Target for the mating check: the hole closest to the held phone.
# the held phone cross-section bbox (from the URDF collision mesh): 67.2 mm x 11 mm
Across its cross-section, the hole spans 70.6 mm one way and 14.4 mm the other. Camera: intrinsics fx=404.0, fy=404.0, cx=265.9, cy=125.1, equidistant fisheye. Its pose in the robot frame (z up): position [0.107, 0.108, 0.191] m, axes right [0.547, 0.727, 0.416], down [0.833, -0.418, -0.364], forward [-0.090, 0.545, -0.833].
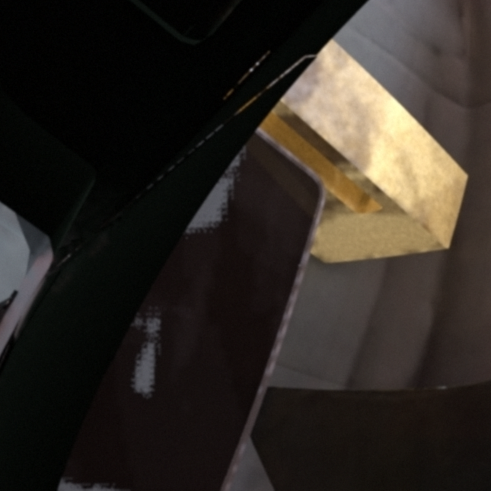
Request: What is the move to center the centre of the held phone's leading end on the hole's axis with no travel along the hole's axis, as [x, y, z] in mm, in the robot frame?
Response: [16.3, 6.5, 2.4]

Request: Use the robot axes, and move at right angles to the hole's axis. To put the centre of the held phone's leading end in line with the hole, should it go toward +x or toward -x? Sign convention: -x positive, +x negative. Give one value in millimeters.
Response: -16.3

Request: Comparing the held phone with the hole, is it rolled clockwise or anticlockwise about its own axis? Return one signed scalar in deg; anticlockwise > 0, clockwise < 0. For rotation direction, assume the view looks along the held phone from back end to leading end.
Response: -6

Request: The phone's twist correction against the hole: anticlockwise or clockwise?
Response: The twist correction is anticlockwise.

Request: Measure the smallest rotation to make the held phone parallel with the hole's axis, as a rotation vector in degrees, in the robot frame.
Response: [7, 3, -7]

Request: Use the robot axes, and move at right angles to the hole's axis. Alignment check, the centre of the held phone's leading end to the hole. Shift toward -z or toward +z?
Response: +z

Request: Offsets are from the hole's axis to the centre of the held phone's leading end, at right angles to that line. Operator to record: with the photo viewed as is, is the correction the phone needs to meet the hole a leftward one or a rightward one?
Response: Rightward

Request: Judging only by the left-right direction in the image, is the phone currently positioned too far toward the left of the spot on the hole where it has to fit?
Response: Yes

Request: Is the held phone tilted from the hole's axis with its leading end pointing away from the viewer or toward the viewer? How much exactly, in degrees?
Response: 6° away

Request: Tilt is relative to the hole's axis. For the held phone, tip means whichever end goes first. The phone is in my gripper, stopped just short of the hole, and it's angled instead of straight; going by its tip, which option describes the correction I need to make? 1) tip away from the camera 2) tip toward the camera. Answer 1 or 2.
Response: 2

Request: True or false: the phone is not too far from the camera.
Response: True

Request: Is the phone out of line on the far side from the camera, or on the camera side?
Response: On the camera side, 1.1 mm.

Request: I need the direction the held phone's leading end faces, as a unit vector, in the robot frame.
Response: [-0.48, 0.86, -0.14]

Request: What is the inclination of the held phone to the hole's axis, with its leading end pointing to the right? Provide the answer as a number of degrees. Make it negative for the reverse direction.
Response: -9

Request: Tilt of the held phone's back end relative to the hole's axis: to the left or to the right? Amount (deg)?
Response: 9° right
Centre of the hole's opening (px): [302, 153]
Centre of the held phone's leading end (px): [253, 133]
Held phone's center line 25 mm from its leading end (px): [226, 193]
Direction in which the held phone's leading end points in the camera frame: [0.31, -0.71, 0.63]
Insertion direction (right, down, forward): [0.47, -0.70, 0.54]
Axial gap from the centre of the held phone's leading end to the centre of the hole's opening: 4.3 mm
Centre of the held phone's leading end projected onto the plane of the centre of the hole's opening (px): [259, 124]
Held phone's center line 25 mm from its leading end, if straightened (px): [214, 190]
